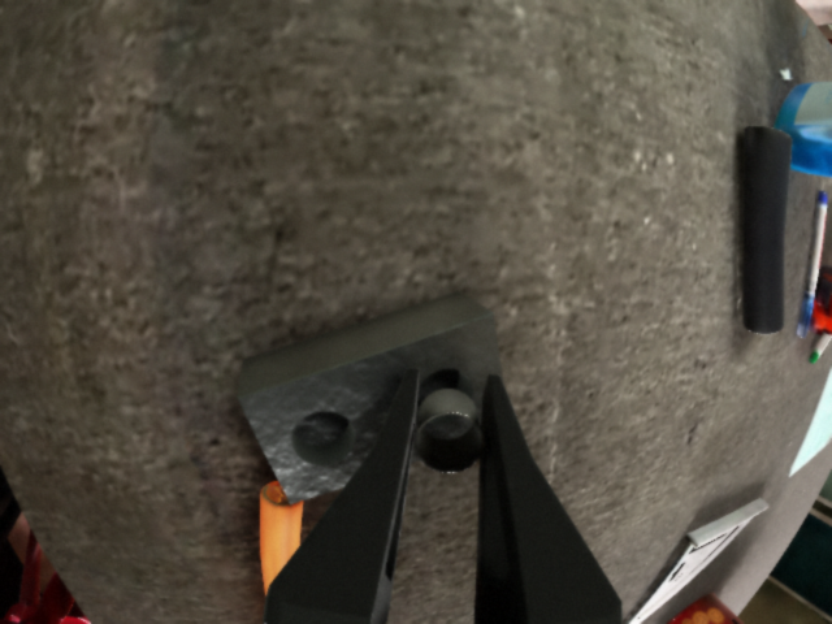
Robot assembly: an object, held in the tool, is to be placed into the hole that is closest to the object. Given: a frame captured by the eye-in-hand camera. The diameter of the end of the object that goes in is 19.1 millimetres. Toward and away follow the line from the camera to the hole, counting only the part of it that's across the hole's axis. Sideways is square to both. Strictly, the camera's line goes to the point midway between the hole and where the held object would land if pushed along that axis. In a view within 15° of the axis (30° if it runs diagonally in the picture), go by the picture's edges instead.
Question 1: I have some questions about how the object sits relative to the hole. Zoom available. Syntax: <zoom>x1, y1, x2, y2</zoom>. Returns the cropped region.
<zoom>360, 330, 510, 480</zoom>
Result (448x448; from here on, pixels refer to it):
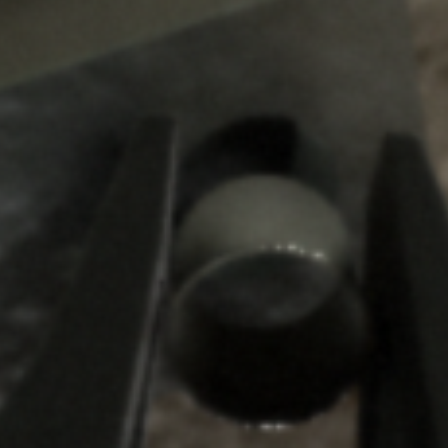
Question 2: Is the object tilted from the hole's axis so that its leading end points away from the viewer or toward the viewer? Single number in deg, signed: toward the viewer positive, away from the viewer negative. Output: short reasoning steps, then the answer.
Leading end at (261, 255)
20 mm back along its center line: (268, 338)
If it were straight, that would be at (336, 354)
The difference has a component of 44.6 px toward the viewer
At about 7.53 px/mm, that's 44.6 / 7.53 = 5.9 mm
Its rear end leans asin(5.9 / 20) = 17° that way, so its leading end points away from the viewer
Final answer: -17
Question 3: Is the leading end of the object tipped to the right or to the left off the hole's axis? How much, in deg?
12° right
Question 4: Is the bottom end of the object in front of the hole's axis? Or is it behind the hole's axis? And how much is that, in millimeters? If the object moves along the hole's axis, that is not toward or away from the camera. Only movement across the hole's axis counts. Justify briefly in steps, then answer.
Leading end at (261, 255), hole at (252, 201)
Gap along the axis ≈ 3.8 mm
Pushed straight in, it lands at (249, 238)
Its miss has a component of 28.1 px away from the viewer
Scale that way ≈ 7.14 px/mm
Offset = 28.1 / 7.14 = 3.9 mm
Final answer: 3.9 mm behind
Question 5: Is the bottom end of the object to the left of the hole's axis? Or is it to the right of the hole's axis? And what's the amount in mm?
2.7 mm left
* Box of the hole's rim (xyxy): [161, 115, 338, 282]
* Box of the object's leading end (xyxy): [175, 174, 348, 331]
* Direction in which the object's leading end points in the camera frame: [0.04, -0.17, 0.98]
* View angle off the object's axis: 24°
